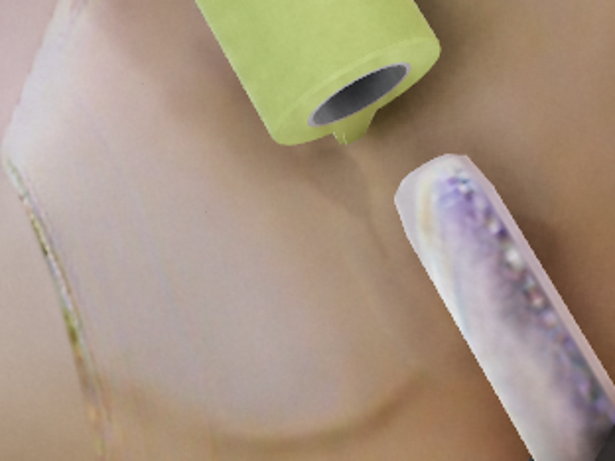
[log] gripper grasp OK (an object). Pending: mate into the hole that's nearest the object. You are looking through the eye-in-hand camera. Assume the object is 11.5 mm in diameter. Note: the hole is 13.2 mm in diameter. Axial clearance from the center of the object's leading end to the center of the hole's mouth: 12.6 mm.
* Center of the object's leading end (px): [426, 169]
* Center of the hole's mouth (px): [360, 95]
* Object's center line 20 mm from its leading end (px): [514, 319]
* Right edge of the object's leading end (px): [462, 148]
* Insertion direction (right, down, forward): [-0.51, -0.84, 0.17]
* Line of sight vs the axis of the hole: 75.4°
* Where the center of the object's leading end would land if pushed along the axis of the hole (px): [373, 80]
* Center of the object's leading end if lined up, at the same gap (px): [411, 182]

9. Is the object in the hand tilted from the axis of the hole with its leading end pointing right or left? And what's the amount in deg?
Right, 0.4°

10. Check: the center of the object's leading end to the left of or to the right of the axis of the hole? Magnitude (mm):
Right, 2 mm

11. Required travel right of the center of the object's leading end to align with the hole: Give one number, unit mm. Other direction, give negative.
-2

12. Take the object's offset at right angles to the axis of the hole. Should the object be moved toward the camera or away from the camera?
away from the camera

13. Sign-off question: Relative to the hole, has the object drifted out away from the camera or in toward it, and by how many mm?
In toward the camera, 3 mm
